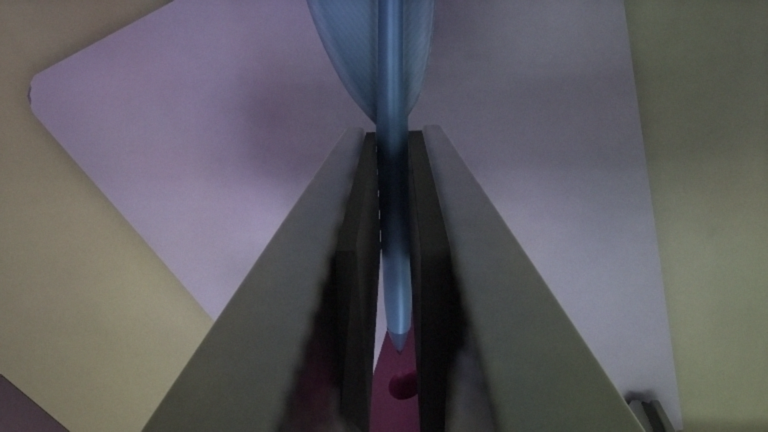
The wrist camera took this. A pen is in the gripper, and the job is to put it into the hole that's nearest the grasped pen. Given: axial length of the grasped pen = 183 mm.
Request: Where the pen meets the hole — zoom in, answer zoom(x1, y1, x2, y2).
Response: zoom(290, 250, 460, 420)
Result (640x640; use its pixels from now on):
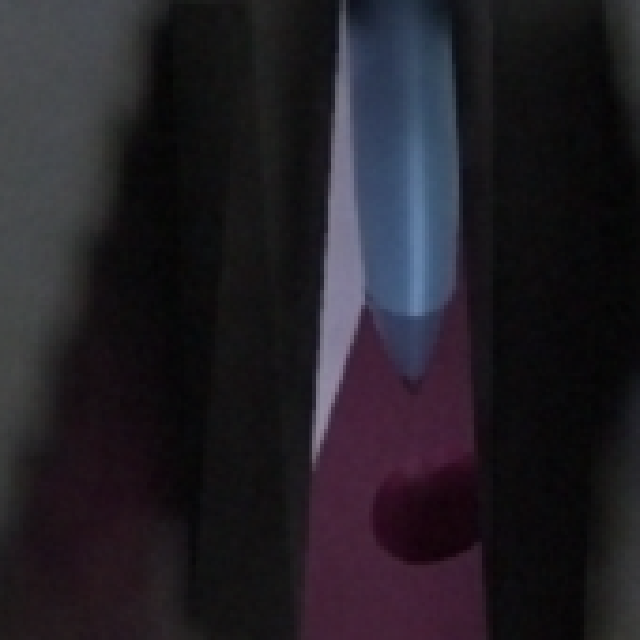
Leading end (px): (413, 393)
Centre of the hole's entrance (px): (435, 504)
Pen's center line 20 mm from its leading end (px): (400, 148)
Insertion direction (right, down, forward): [0.31, 0.82, 0.47]
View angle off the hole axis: 41°
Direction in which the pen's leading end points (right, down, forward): [0.06, 0.91, 0.41]
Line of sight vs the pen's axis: 48°
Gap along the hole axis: 3.4 mm
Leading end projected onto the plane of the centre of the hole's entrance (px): (427, 425)
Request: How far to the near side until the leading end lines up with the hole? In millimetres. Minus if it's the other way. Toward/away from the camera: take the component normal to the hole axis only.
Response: 6.4
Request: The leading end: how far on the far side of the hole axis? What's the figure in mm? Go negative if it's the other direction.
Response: 6.4
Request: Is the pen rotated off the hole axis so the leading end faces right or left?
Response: Left
